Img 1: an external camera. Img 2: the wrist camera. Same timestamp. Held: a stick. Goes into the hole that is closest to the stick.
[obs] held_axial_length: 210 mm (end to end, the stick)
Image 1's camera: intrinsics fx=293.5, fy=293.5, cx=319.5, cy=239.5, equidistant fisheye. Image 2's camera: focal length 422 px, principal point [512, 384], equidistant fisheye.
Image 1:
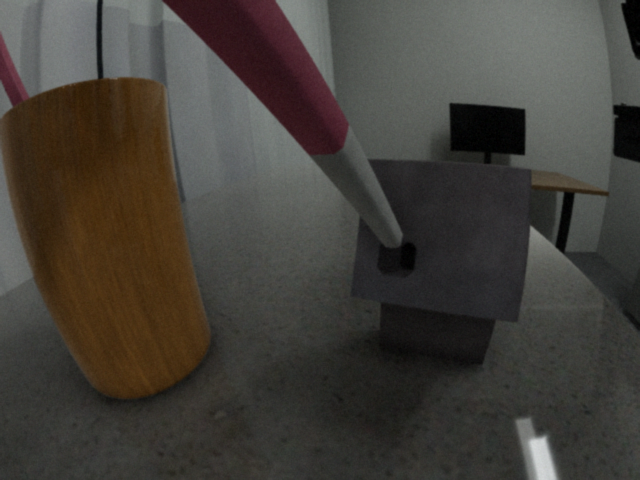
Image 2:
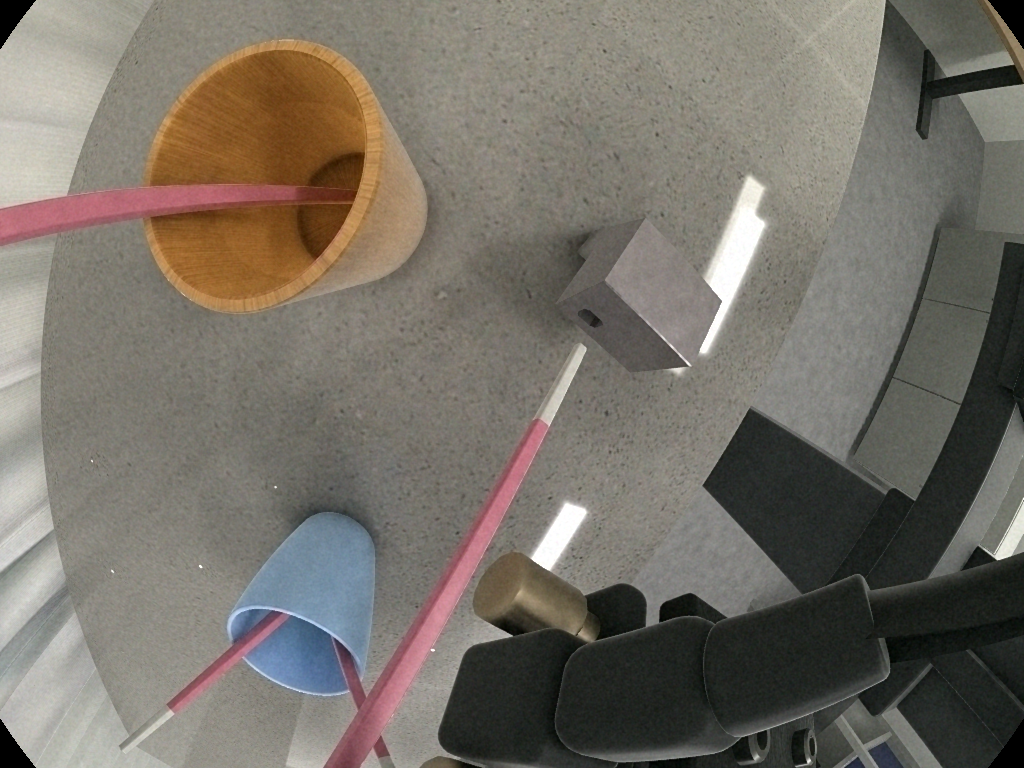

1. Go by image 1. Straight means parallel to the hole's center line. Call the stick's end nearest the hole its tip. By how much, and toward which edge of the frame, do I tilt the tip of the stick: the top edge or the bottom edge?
16.1° toward the top edge
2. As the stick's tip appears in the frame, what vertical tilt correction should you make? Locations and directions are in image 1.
Tip tilted up
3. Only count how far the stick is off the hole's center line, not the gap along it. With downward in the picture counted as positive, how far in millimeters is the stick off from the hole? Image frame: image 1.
-4.4 mm
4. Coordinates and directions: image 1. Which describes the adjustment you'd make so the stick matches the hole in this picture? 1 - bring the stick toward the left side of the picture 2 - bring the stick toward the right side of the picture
1
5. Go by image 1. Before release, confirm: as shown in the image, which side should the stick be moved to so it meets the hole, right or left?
Left
